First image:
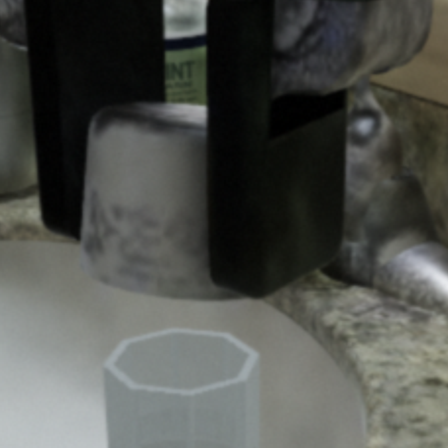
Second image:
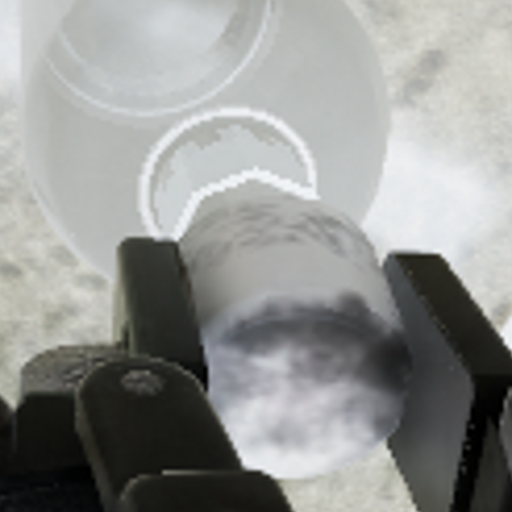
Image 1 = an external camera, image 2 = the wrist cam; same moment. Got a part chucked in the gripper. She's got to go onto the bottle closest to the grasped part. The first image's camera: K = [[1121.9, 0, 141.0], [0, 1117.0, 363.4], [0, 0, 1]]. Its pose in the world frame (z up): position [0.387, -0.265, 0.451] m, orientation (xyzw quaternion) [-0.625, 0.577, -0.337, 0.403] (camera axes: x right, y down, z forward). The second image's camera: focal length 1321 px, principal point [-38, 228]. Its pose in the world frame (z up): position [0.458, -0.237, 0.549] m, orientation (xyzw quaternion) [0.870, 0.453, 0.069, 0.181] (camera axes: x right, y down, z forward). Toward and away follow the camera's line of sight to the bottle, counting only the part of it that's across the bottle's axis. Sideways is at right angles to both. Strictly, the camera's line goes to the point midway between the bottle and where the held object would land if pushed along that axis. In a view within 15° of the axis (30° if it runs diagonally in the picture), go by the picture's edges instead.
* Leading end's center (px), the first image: [178, 271]
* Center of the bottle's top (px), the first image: [181, 358]
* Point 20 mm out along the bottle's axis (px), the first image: [177, 231]
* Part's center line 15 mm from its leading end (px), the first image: [189, 167]
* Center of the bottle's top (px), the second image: [249, 246]
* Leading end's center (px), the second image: [268, 289]
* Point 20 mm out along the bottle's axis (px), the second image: [274, 308]
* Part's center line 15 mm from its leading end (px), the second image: [285, 360]
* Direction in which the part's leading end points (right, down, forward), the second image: [0.06, -0.53, 0.84]
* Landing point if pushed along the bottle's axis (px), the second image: [251, 247]
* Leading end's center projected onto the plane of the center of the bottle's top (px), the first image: [181, 357]

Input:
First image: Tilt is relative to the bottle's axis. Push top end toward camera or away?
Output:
toward

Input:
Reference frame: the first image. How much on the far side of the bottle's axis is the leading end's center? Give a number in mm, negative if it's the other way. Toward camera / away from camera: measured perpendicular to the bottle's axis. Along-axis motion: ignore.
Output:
0.3

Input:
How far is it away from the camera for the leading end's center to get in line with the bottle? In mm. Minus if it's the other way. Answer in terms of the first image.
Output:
-0.3
